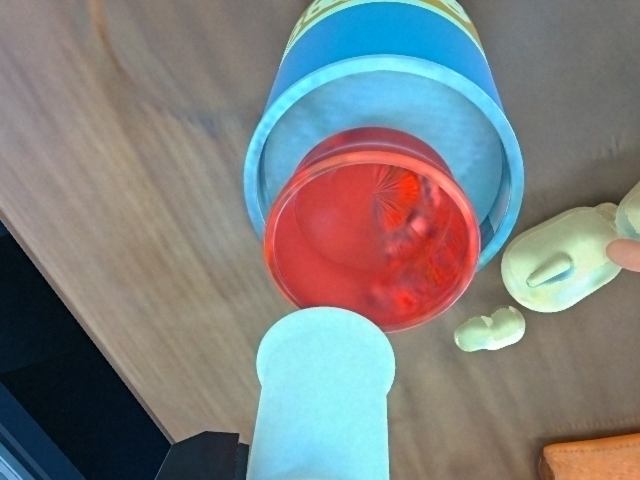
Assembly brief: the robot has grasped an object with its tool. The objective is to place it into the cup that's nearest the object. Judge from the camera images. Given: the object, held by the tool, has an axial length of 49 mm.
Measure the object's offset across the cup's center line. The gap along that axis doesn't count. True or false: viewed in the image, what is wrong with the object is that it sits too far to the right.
False
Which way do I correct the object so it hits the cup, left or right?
right
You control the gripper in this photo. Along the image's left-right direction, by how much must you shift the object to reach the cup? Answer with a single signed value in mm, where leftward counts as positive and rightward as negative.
-8.1 mm
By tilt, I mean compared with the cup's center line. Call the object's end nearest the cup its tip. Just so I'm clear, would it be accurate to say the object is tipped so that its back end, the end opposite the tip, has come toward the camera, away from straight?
Yes
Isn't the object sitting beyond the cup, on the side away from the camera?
Yes
